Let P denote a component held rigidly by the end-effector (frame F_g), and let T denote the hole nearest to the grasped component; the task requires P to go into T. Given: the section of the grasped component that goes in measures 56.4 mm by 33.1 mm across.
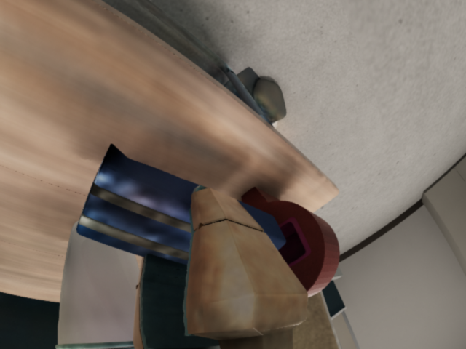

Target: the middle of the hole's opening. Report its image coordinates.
[272, 252]
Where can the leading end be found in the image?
[258, 249]
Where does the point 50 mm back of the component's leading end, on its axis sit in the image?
[210, 234]
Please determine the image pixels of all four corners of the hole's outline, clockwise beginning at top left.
[243, 249], [291, 220], [307, 253], [254, 281]
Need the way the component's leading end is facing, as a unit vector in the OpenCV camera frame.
[0.76, 0.40, 0.51]
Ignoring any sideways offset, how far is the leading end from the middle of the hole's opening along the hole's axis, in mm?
23.8 mm
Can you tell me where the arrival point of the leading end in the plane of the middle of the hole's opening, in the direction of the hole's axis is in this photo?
[272, 251]
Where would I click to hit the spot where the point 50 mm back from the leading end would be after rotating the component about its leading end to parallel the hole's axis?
[219, 243]
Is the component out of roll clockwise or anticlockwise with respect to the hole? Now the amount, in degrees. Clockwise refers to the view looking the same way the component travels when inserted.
Anticlockwise, 9°
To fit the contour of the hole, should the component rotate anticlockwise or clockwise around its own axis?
Clockwise
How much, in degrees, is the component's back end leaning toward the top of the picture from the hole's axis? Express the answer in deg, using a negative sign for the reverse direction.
6
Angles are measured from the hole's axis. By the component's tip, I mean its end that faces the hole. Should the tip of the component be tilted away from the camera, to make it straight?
Yes
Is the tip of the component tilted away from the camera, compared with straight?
No
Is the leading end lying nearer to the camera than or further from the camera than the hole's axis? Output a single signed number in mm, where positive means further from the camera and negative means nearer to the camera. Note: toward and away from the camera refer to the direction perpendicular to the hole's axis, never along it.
0.4
